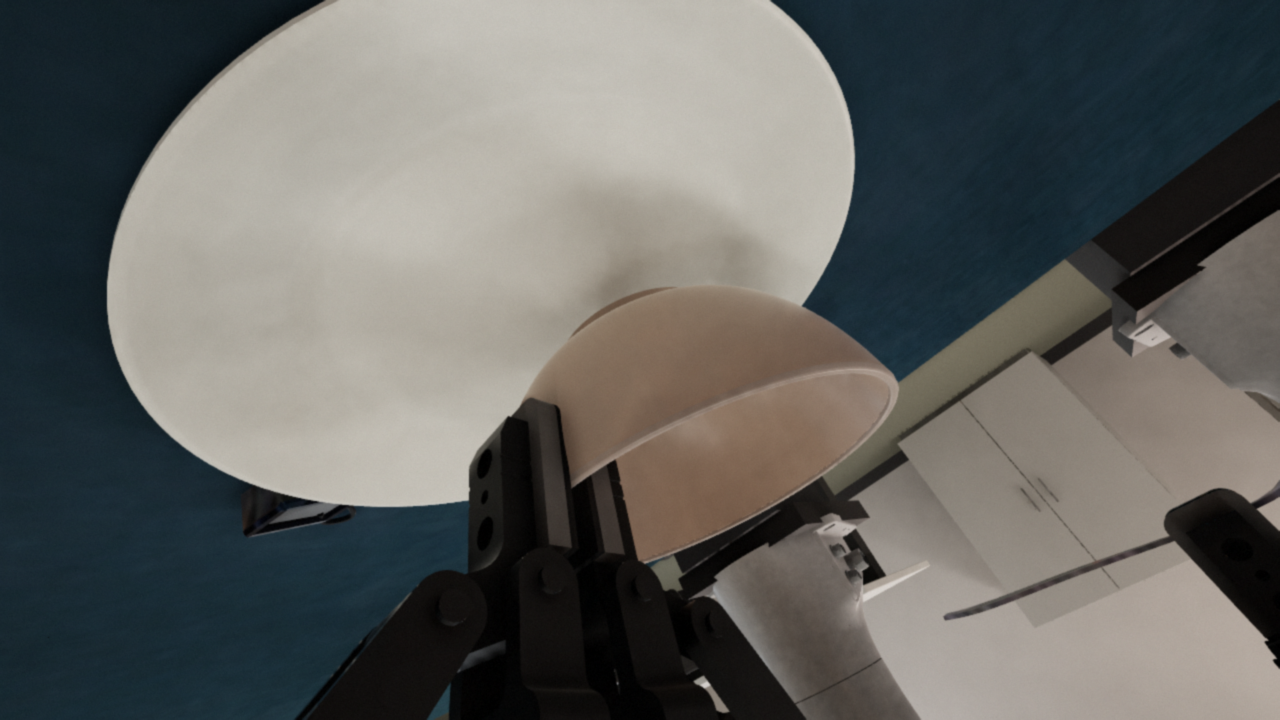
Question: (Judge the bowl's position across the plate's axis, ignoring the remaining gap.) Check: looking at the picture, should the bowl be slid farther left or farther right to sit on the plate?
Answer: Farther left
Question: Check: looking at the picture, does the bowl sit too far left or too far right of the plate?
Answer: Too far right
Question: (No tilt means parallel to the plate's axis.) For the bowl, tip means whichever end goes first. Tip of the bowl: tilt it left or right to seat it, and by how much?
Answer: Left by 2°
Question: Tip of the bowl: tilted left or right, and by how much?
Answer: Right by 2°
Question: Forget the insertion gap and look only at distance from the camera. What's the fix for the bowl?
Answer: Move it toward the camera.
